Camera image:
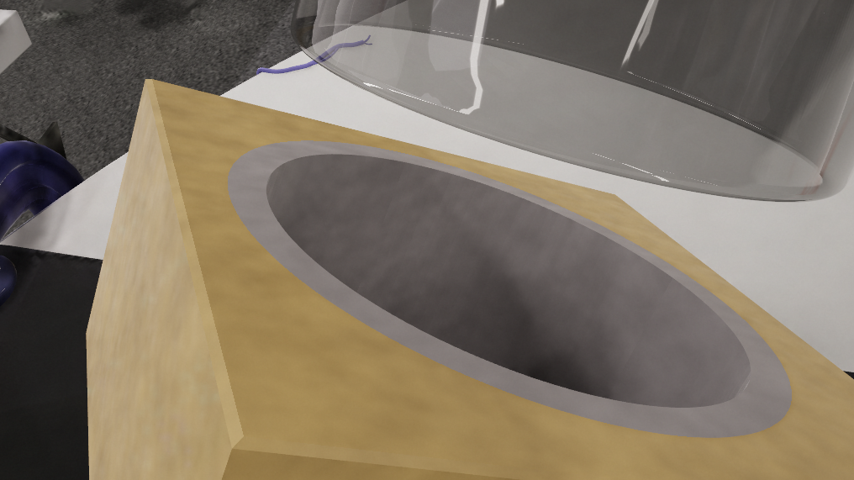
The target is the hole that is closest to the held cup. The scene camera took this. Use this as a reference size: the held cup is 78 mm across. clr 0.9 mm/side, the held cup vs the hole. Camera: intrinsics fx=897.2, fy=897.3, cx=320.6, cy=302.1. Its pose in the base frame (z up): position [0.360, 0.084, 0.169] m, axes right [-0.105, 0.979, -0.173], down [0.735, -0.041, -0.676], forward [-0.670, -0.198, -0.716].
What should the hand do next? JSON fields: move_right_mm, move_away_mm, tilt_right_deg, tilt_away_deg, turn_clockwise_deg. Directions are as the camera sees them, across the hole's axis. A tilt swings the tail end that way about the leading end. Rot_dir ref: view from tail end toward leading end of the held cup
{"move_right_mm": 2.9, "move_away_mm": 5.4, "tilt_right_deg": 5, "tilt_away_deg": 2, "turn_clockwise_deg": 0}
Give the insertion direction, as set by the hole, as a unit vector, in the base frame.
[0.38, -0.42, -0.83]
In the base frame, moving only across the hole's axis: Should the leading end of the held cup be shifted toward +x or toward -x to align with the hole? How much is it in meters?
-x, 0.0039 m
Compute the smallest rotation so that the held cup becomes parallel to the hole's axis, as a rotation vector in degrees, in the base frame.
[-5, -1, -2]
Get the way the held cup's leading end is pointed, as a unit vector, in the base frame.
[0.38, -0.34, -0.86]
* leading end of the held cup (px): [554, 97]
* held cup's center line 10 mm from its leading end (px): [578, 27]
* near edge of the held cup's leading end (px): [526, 154]
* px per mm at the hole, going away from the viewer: 1.9
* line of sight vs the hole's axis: 72.2°
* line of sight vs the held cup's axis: 80.8°
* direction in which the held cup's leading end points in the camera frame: [-0.22, 0.88, 0.43]
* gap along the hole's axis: 0.0265 m
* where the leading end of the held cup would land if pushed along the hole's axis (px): [483, 260]
